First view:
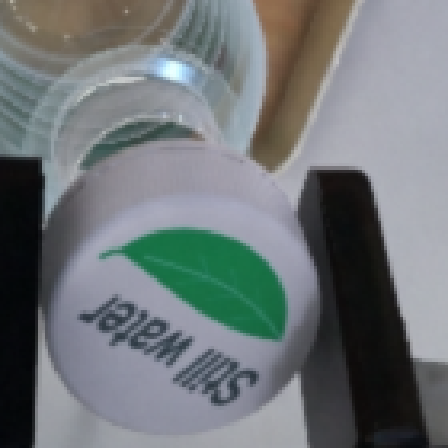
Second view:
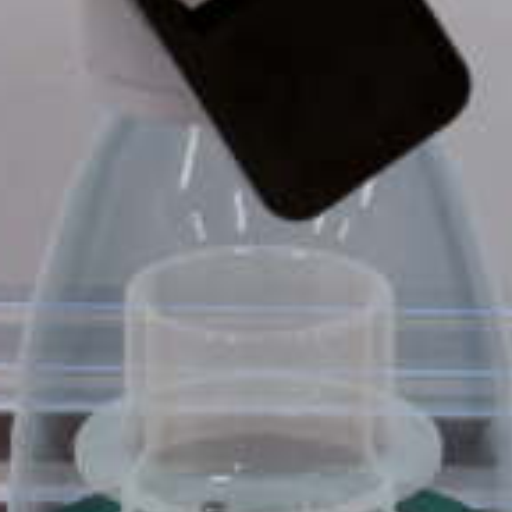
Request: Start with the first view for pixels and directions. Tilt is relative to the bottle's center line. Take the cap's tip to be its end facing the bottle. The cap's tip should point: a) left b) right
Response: a
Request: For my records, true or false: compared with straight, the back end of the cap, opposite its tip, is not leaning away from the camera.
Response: False
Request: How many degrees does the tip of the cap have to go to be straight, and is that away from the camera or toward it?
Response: 3°, away from the camera
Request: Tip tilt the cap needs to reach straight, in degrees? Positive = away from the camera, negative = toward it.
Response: +3°
